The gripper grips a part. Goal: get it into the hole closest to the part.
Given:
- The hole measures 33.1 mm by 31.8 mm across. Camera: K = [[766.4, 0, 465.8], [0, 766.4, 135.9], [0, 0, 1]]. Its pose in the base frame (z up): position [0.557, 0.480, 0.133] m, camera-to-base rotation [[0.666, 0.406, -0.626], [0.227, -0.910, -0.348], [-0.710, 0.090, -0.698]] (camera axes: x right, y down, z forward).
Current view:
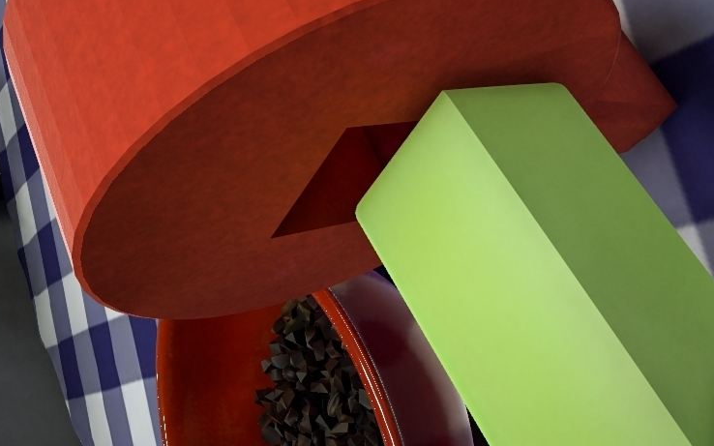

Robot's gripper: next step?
Swing the part's tail end 4 degrees left, pivoting on its leading end. Twist it 3 degrees counterclockwise, as seen from its tail end. Move the part 14.9 mm left and 1.2 mm away from the camera. Then slide it straight in.
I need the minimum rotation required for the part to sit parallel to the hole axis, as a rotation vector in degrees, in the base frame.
[-1, -2, -3]
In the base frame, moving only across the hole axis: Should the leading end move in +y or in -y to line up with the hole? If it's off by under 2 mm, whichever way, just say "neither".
-y
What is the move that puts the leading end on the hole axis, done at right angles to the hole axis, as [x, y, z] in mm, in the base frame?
[-5.5, -9.9, 9.7]
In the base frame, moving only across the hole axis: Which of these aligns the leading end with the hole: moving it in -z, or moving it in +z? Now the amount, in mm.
9.7 mm +z
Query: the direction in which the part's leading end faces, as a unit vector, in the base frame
[-0.89, 0.44, 0.04]
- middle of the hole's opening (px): (380, 175)
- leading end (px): (454, 138)
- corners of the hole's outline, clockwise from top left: (346, 127), (490, 112), (405, 210), (268, 239)
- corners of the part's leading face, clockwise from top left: (439, 84), (553, 76), (465, 178), (351, 202)
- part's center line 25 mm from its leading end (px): (531, 252)
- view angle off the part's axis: 68 degrees
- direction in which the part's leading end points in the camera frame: [-0.52, -0.76, 0.38]
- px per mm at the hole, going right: 5.6
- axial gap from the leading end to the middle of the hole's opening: 1.1 mm
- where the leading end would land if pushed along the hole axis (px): (451, 133)
